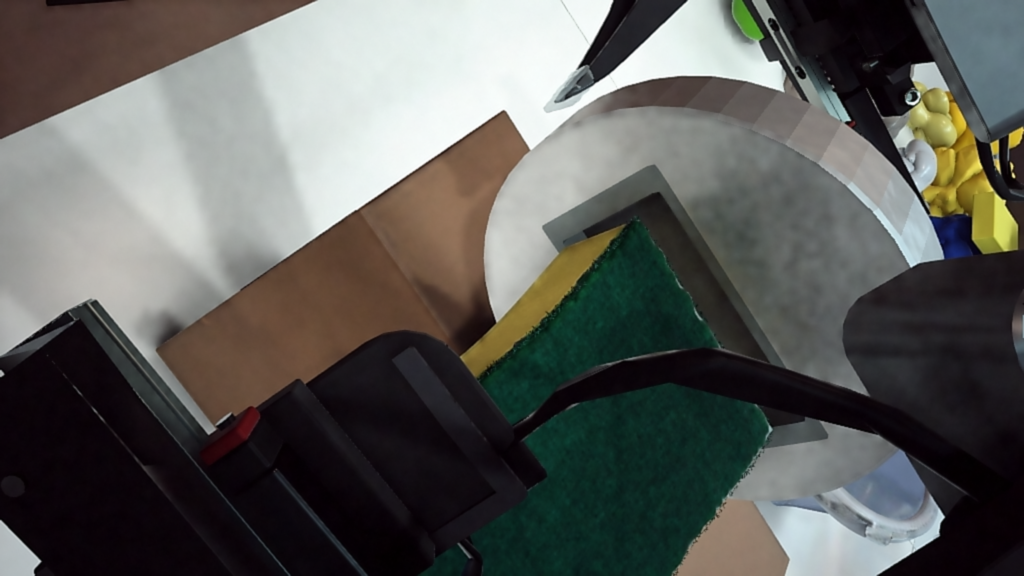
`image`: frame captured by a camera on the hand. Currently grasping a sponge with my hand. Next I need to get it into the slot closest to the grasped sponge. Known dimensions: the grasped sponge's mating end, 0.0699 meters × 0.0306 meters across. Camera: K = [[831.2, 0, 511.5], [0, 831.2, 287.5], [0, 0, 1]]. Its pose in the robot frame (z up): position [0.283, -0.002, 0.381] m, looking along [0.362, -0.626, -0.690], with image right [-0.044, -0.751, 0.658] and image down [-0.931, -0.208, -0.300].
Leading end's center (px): (670, 332)
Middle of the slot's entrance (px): (680, 327)
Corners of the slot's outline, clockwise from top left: (559, 238), (660, 190), (807, 420), (697, 442)
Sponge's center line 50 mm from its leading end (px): (565, 456)
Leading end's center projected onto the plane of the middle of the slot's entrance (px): (676, 322)
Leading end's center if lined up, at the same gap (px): (674, 337)
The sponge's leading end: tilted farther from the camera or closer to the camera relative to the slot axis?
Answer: Closer
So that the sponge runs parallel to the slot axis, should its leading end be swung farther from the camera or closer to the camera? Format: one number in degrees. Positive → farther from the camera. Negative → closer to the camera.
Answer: +7.6
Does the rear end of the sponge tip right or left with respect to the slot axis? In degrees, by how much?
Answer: Left, 5.6 degrees
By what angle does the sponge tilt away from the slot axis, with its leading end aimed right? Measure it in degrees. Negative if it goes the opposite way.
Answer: +5.6
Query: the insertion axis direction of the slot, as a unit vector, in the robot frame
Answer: [0.72, -0.70, 0.00]
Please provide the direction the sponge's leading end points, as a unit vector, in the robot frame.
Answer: [0.70, -0.70, 0.16]
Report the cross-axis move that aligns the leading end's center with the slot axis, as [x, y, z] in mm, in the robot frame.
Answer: [-1.2, -1.2, 0.1]
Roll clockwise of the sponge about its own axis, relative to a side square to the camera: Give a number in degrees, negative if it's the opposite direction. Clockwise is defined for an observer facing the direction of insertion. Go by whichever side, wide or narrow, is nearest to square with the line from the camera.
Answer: +26.2
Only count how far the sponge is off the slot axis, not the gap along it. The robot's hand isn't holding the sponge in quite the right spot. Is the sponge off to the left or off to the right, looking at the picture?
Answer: It's off to the left.
